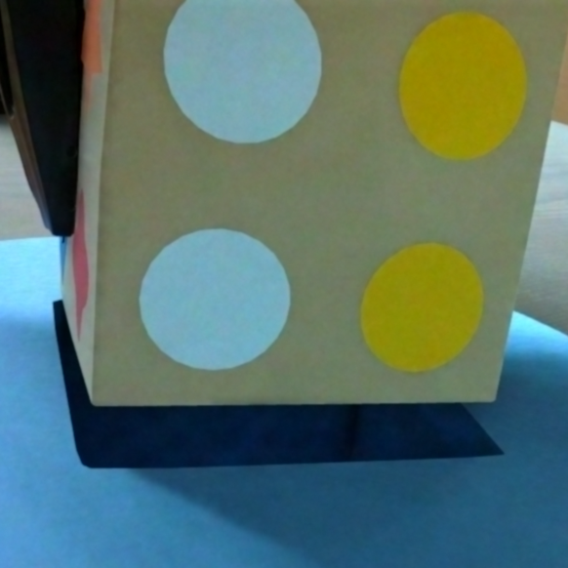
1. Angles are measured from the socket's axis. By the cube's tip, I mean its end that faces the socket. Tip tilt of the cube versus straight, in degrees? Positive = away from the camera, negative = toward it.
-4°
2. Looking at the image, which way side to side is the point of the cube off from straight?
Right
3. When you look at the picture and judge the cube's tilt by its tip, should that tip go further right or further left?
The tip should go further left.
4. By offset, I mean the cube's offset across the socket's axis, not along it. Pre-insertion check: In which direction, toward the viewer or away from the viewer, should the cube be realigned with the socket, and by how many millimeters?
Toward the viewer, 3 mm
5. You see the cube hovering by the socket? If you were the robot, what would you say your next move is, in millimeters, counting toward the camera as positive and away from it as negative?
+3 mm
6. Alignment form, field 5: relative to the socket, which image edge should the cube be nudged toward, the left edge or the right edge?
Right edge
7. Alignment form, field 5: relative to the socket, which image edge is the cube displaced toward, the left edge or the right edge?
Left edge
